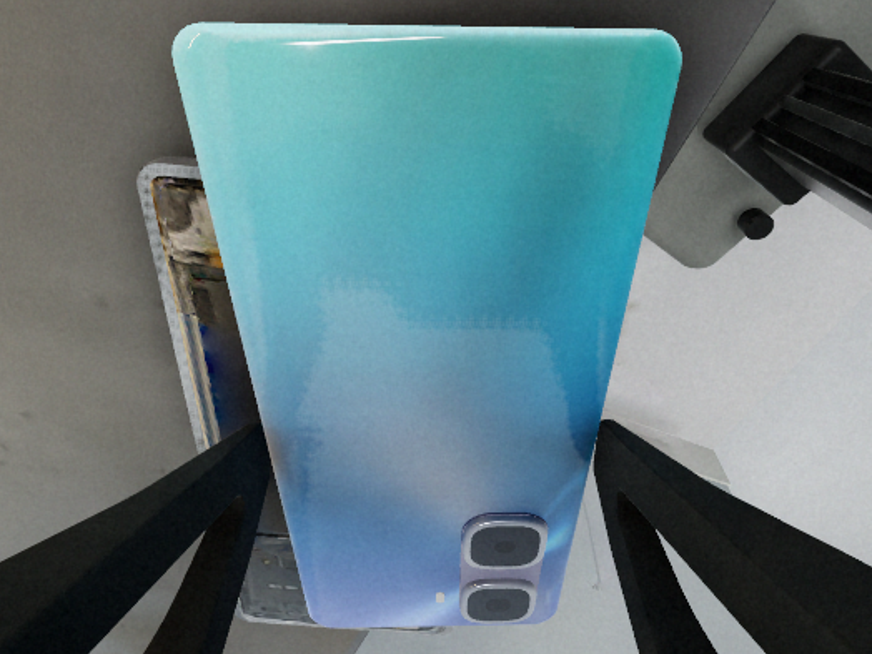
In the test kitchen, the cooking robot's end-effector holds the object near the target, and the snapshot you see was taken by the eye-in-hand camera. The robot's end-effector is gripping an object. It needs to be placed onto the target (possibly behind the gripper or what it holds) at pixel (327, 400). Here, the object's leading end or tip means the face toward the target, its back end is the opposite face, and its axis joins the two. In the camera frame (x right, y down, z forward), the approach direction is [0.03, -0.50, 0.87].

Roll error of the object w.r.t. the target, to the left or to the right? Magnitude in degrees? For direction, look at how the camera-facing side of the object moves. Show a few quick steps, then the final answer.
Across its leading end, its midline runs from (264, 432) to (597, 430)
Matched to the target, that would run from (263, 422) to (595, 440)
So it's rolled about 5° to the left
Final answer: 5° left
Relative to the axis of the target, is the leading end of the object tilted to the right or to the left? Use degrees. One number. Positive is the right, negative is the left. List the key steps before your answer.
Leading end at (432, 431)
10 mm back along its center line: (432, 470)
If it were straight, that would be at (429, 470)
The difference has a component of 2.8 px to the right
At about 4.95 px/mm, that's 2.8 / 4.95 = 0.6 mm
Its back end leans asin(0.6 / 10) = 3° that way, so its leading end points to the left
Final answer: -3
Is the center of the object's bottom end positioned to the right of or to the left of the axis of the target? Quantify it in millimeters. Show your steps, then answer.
Leading end at (432, 431), target at (327, 400)
Gap along the axis ≈ 7.4 mm
Pushed straight on, it lands at (434, 406)
Its miss has a component of 106.0 px to the right
Scale that way ≈ 4.35 px/mm
Offset = 106.0 / 4.35 = 24.4 mm
Final answer: 24.4 mm right
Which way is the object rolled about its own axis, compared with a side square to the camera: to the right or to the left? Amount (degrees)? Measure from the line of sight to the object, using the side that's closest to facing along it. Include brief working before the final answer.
Across its leading end, its midline runs from (264, 432) to (597, 430)
Square to the camera, that would run from (264, 431) to (597, 432)
So it's rolled about 1° to the left
Final answer: 1° left
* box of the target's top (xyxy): [133, 167, 500, 547]
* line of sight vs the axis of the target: 47°
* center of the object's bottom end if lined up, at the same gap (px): (319, 425)
